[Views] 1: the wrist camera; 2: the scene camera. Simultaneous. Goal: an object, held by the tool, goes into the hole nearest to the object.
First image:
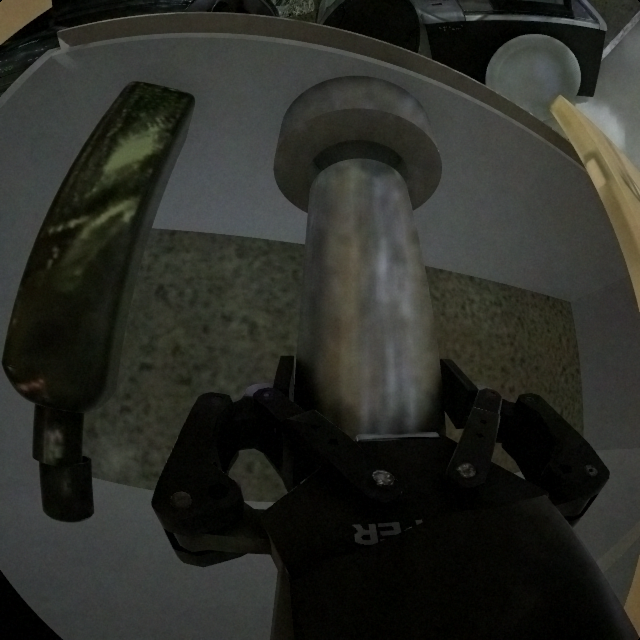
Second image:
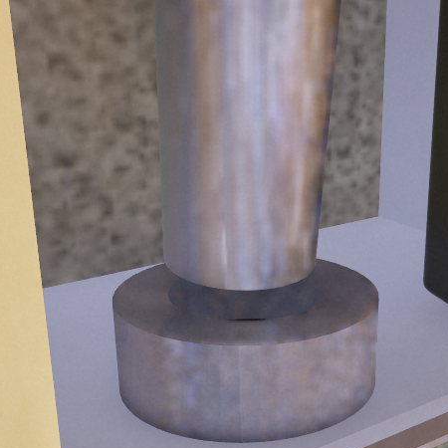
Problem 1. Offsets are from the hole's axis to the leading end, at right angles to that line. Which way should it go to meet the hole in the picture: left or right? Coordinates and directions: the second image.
Right

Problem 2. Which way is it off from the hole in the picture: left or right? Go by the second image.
Left

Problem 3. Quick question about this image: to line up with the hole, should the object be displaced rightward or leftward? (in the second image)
It should be displaced rightward.

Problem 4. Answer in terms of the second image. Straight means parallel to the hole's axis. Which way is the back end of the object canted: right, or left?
It's canted right.

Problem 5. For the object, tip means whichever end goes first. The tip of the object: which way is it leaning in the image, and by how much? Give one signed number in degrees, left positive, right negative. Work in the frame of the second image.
3°

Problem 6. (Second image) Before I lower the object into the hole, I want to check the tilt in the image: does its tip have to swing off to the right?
Yes

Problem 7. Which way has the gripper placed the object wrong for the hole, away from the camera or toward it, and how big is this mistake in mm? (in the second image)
Away from the camera, 2.2 mm.

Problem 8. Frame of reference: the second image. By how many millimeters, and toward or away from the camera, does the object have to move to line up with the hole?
2.2 mm toward the camera.

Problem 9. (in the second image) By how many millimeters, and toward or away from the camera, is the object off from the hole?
2.2 mm away from the camera.

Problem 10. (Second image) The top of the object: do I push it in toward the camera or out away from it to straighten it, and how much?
Out away from the camera, 4 degrees

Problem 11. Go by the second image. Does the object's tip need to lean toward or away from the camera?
It needs to lean toward the camera.

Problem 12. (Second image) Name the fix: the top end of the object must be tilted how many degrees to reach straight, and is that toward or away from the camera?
4 degrees away from the camera
